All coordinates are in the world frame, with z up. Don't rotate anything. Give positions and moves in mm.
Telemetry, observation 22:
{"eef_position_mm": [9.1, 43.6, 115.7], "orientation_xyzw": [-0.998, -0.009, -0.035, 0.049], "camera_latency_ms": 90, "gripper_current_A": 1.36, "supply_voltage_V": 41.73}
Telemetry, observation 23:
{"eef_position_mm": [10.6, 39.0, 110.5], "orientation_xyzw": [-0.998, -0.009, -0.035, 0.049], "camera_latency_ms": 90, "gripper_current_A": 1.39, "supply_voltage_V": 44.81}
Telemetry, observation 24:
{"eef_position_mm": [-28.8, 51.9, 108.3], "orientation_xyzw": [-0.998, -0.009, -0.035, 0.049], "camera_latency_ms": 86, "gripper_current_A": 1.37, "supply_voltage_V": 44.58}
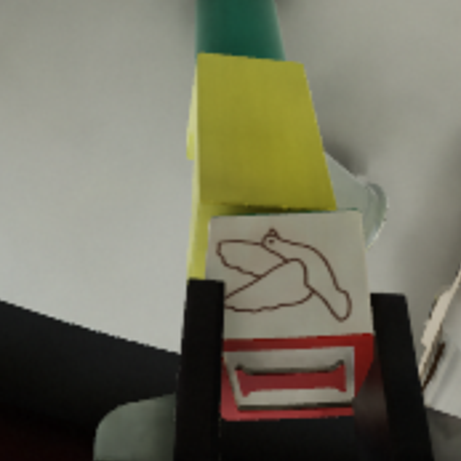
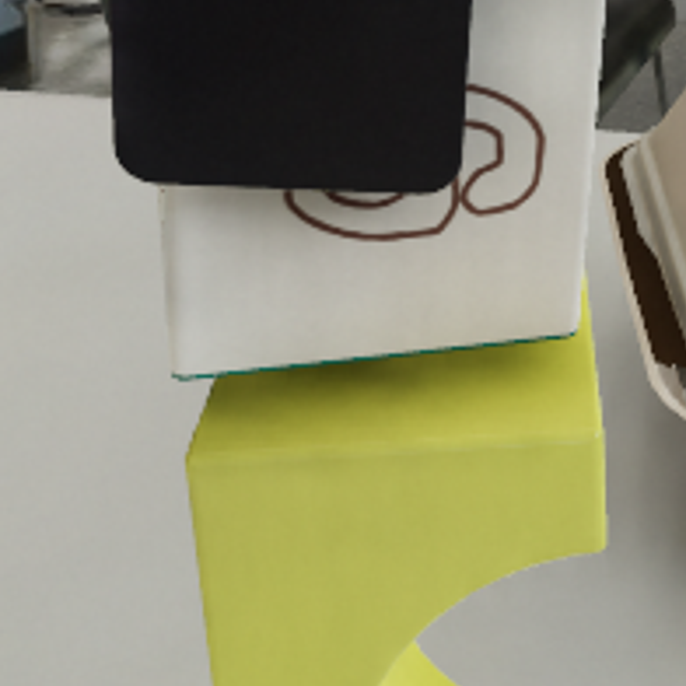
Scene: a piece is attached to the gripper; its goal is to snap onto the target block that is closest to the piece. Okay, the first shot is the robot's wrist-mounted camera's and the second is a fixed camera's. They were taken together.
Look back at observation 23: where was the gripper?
[10.6, 39.0, 110.5]

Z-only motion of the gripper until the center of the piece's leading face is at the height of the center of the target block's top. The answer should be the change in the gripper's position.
[0.0, 0.0, -5.1]
